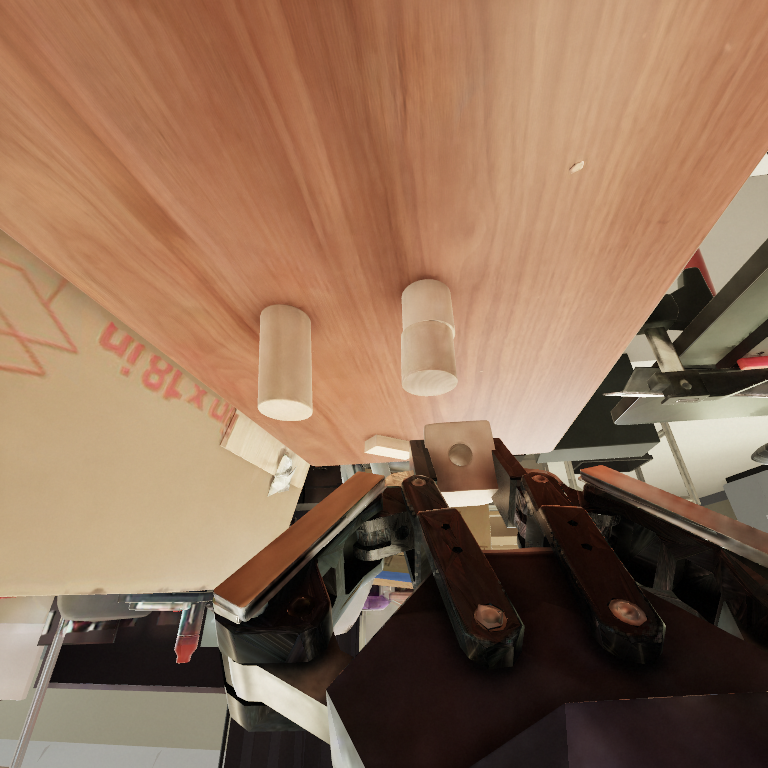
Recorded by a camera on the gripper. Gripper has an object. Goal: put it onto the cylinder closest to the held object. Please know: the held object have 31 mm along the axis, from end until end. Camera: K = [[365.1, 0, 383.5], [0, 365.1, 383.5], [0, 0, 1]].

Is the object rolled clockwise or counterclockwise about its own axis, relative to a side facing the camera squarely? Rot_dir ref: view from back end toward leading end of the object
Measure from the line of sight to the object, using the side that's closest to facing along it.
Clockwise
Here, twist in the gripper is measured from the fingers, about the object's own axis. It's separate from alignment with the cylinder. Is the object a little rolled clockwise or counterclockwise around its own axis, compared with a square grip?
Counterclockwise
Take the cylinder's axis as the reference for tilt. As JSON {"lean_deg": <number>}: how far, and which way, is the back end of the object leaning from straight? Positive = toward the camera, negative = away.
{"lean_deg": 2}
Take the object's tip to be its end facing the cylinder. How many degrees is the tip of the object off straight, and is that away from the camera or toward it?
2°, away from the camera
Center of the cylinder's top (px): (429, 384)
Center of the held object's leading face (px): (454, 433)
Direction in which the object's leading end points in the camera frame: [-0.02, -0.86, 0.51]
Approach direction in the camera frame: [-0.01, -0.88, 0.47]
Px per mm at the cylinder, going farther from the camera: 0.9
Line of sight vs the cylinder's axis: 62 degrees
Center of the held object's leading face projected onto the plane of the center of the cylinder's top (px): (448, 381)
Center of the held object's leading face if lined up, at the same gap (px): (433, 435)
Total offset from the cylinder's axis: 9.9 mm
